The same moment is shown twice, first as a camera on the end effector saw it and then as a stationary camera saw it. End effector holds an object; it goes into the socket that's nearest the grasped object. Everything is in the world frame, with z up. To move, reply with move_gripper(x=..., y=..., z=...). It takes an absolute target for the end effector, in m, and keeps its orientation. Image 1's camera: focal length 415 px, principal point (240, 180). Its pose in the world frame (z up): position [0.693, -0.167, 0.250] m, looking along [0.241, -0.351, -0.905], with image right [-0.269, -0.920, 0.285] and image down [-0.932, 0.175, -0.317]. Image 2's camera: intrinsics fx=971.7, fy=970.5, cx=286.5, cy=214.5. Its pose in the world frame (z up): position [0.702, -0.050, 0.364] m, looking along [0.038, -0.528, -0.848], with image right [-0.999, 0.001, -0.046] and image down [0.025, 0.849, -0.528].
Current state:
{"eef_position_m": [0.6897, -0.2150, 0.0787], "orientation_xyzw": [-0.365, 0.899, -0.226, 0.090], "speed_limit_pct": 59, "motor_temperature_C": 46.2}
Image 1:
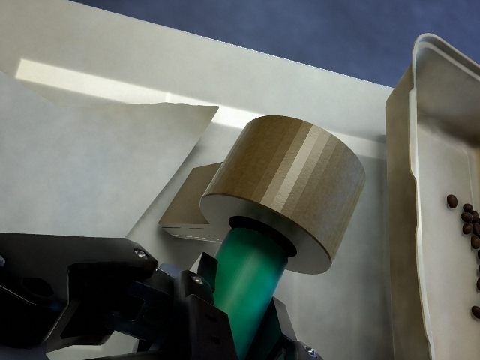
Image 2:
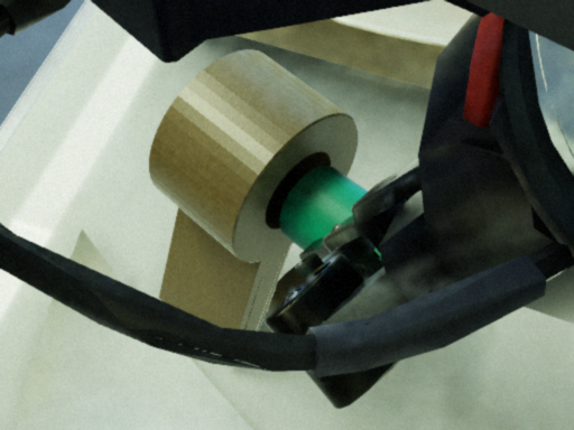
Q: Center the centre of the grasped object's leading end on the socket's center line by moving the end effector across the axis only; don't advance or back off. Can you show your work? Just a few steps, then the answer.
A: Now at [0.6897, -0.2150, 0.0787]
Move by [0.0007, 0.0007, 0.0038]
x: 0.6897 + 0.0007 = 0.6904
y: -0.2150 + 0.0007 = -0.2143
z: 0.0787 + 0.0038 = 0.0825
Answer: move_gripper(x=0.6904, y=-0.2143, z=0.0825)
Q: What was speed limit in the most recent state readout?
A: 59%
